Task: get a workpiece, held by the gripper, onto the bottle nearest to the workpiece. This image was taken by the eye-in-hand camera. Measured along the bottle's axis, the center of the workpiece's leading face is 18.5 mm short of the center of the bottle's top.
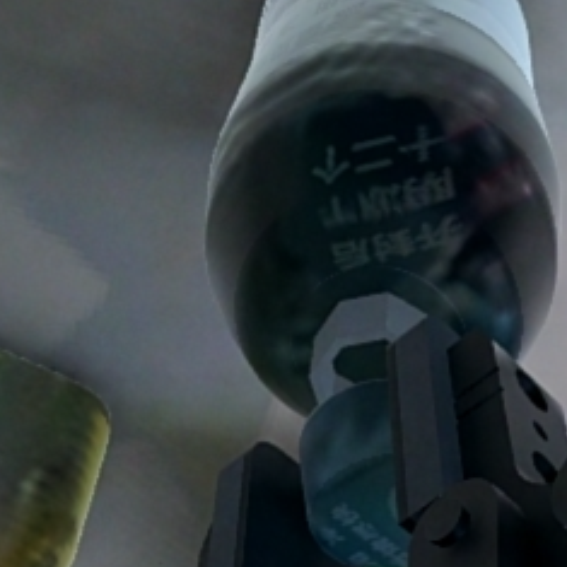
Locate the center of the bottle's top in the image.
(375, 386)
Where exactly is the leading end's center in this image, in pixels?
(387, 440)
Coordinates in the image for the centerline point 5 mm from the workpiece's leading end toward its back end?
(391, 465)
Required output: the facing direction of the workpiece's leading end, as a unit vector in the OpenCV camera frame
[-0.17, -0.65, 0.74]
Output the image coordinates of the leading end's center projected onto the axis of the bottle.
(371, 456)
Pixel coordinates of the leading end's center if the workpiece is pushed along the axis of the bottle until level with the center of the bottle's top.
(390, 371)
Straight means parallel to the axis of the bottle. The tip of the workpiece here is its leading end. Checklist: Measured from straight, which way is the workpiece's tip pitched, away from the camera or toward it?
The tip is pitched 8° toward the camera.
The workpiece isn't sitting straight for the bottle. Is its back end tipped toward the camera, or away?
Away
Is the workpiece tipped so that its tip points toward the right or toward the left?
Its tip points toward the left.
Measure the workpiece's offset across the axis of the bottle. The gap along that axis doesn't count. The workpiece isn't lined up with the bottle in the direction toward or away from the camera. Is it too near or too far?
Too near
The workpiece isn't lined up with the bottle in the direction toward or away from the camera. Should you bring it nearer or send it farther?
Farther
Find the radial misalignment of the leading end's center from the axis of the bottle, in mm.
3.6 mm
